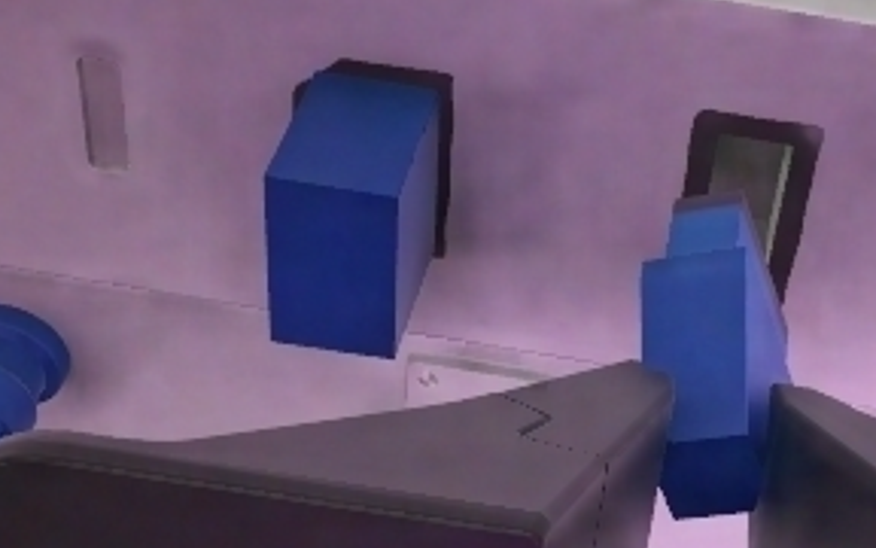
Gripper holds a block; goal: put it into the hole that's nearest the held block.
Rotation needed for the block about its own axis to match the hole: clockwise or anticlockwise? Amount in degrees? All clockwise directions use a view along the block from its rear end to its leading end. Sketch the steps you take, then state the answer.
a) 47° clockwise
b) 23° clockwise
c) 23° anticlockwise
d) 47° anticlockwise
Across its leading end, its midline runs from (699, 271) to (766, 261)
Matched to the hole, that would run from (698, 261) to (767, 271)
So it's rolled about 23° anticlockwise
So: b
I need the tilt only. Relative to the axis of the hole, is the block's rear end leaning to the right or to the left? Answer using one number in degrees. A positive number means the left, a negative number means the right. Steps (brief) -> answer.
Leading end at (732, 266)
20 mm back along its center line: (715, 425)
If it were straight, that would be at (713, 422)
The difference has a component of 2.4 px to the right
At about 11.64 px/mm, that's 2.4 / 11.64 = 0.2 mm
Its rear end leans asin(0.2 / 20) = 1° that way, so its leading end points to the left
So: -1
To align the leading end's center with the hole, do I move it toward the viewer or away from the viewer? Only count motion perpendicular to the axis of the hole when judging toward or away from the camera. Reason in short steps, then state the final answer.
Leading end at (732, 266), hole at (741, 214)
Gap along the axis ≈ 9.8 mm
Pushed straight in, it lands at (740, 200)
Its miss has a component of 13.6 px toward the viewer
Scale that way ≈ 7.68 px/mm
Offset = 13.6 / 7.68 = 1.8 mm
So: away
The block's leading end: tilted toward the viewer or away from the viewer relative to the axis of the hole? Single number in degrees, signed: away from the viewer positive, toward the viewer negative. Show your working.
Leading end at (732, 266)
20 mm back along its center line: (715, 425)
If it were straight, that would be at (713, 422)
The difference has a component of 2.5 px away from the viewer
At about 7.97 px/mm, that's 2.5 / 7.97 = 0.3 mm
Its rear end leans asin(0.3 / 20) = 1° that way, so its leading end points toward the viewer
So: -1
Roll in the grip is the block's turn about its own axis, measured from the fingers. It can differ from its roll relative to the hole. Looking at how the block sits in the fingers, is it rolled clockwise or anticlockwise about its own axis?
anticlockwise
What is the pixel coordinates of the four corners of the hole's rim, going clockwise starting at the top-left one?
(718, 132), (795, 145), (763, 290), (692, 279)
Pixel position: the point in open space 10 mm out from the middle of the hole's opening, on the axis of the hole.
(733, 282)
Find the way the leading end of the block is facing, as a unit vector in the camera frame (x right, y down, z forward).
[0.08, -0.64, 0.77]
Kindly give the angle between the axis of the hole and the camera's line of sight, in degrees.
40°
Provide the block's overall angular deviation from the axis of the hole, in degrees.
1°
